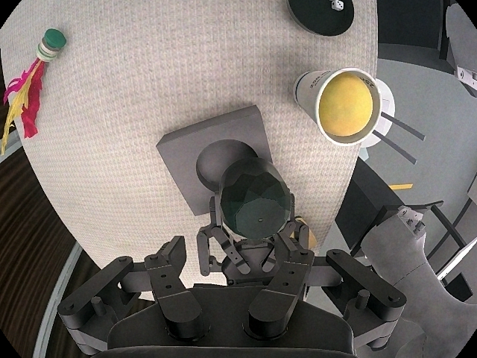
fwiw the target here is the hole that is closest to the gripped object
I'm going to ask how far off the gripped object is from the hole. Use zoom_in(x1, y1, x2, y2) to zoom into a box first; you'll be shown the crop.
zoom_in(170, 90, 330, 250)
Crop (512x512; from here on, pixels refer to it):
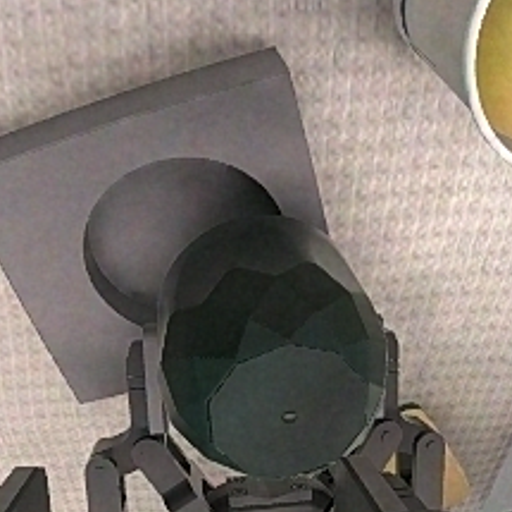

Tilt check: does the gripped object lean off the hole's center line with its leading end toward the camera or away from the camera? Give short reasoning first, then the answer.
If it were straight, the gripped object would be seen about 37° from end-on
It's seen about 27° from end-on
Its tail end leans 37 - 27 = 10° toward the camera, so its leading end points away from the camera
=> Away

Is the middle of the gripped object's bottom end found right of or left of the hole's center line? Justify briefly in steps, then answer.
Leading end at (260, 312), hole at (186, 253)
Gap along the axis ≈ 13.8 mm
Pushed straight in, it lands at (256, 291)
Its miss has a component of 66.4 px right
Scale that way ≈ 2.63 px/mm
Offset = 66.4 / 2.63 = 25.2 mm
=> Right

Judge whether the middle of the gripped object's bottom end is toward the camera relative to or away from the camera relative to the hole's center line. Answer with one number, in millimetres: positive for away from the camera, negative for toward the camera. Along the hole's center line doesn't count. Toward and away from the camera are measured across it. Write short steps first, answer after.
Leading end at (260, 312), hole at (186, 253)
Gap along the axis ≈ 13.8 mm
Pushed straight in, it lands at (256, 291)
Its miss has a component of 44.6 px away from the camera
Scale that way ≈ 2.21 px/mm
Offset = 44.6 / 2.21 = 20.2 mm
=> 20.2

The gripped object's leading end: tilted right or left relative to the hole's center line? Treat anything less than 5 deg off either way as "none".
none

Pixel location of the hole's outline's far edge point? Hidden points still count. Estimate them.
(197, 335)

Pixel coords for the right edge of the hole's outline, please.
(289, 243)

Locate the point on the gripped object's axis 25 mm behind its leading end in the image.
(269, 345)

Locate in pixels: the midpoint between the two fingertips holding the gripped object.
(262, 317)

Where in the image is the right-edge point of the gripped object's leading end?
(359, 301)

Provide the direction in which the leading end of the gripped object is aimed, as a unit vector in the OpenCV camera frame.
[-0.06, -0.40, 0.92]
